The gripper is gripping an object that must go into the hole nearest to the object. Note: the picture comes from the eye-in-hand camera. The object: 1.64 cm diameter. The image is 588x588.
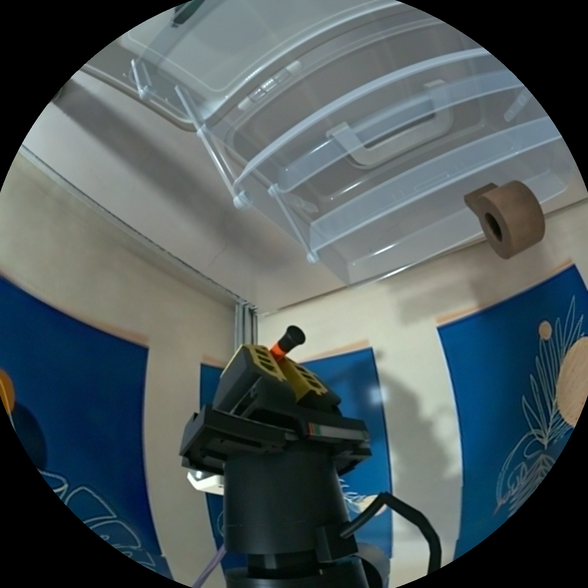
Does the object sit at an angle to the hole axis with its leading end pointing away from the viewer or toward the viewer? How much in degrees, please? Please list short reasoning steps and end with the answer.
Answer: Leading end at [297, 333]
30 mm back along its center line: [275, 354]
If it were straight, that would be at [267, 343]
The difference has a component of 1.7 px away from the viewer
At about 0.85 px/mm, that's 1.7 / 0.85 = 2.0 mm
Its tail end leans asin(2.0 / 30) = 4° that way, so its leading end points toward the viewer
Final answer: 4° toward

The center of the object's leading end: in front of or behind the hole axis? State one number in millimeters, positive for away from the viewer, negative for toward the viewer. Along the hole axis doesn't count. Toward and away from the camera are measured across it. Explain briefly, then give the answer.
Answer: Leading end at [297, 333], hole at [493, 228]
Gap along the axis ≈ 149.5 mm
Pushed straight in, it lands at [508, 243]
Its miss has a component of 7.4 px toward the viewer
Scale that way ≈ 0.64 px/mm
Offset = 7.4 / 0.64 = 11.6 mm
Final answer: -11.6

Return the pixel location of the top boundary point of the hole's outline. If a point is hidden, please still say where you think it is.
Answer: [485, 213]

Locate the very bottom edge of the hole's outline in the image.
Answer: [500, 243]

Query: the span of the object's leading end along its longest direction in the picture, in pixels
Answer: 23

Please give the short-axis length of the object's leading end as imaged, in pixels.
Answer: 14

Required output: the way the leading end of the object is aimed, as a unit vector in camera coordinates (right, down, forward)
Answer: [0.57, -0.65, -0.50]
